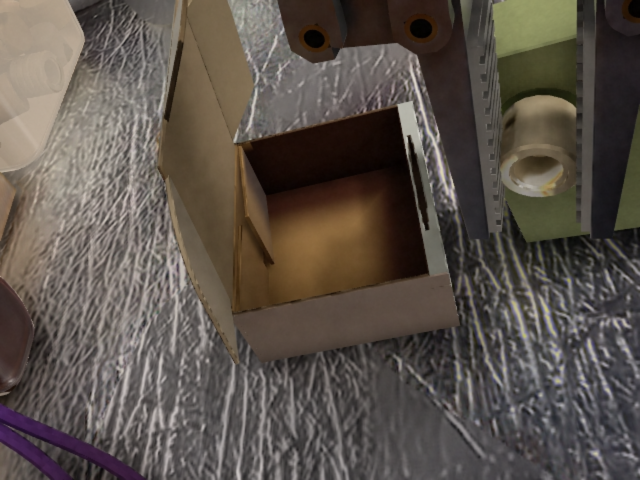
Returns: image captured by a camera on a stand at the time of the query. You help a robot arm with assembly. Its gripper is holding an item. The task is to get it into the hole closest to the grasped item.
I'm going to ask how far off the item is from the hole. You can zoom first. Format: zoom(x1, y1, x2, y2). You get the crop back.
zoom(420, 0, 640, 220)
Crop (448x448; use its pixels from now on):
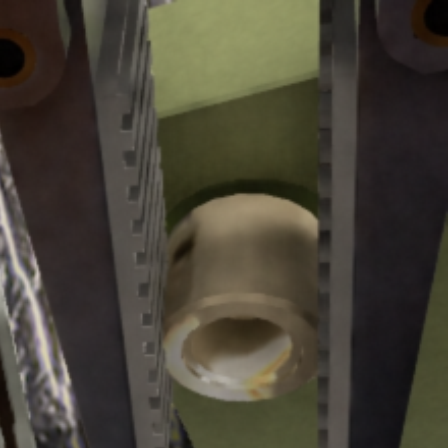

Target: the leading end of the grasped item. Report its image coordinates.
(246, 247)

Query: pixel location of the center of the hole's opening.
(249, 247)

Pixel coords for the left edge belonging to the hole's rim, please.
(153, 250)

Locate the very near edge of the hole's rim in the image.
(250, 177)

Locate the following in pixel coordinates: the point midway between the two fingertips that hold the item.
(243, 393)

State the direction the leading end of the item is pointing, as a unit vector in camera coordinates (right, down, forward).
[0.20, -0.82, 0.53]

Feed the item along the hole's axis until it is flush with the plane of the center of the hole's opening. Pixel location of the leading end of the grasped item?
(247, 215)

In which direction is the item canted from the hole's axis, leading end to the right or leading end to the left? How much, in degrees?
1.4° right

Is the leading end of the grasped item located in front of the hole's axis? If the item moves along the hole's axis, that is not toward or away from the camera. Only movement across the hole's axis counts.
Yes
